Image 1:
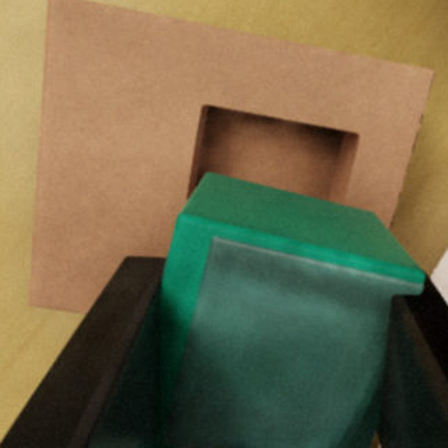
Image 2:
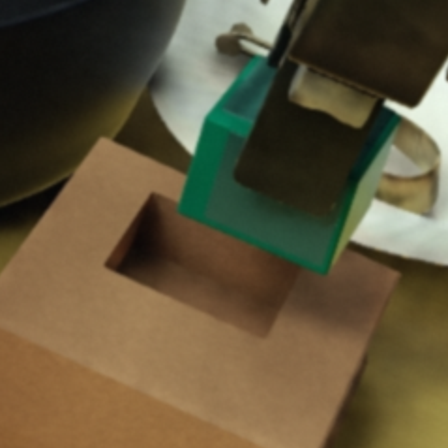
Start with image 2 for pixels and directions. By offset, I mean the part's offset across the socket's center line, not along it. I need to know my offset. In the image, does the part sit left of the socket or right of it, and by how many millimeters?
Right of it, 9.2 mm

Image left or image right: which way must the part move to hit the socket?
Image left

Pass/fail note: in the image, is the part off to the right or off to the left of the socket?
Off to the right

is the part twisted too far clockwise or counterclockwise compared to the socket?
clockwise

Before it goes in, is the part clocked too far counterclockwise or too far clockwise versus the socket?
clockwise

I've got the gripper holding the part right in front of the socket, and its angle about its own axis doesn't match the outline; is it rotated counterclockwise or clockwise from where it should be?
It's rotated 3.4° clockwise from where it should be.

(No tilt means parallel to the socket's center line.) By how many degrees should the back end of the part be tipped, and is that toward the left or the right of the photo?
3.9°, toward the right.

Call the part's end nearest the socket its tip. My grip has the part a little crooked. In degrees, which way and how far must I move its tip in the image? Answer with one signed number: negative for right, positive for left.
3.9°

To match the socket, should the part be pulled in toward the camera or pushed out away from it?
Pulled in

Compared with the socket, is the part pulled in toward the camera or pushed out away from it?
Pushed out
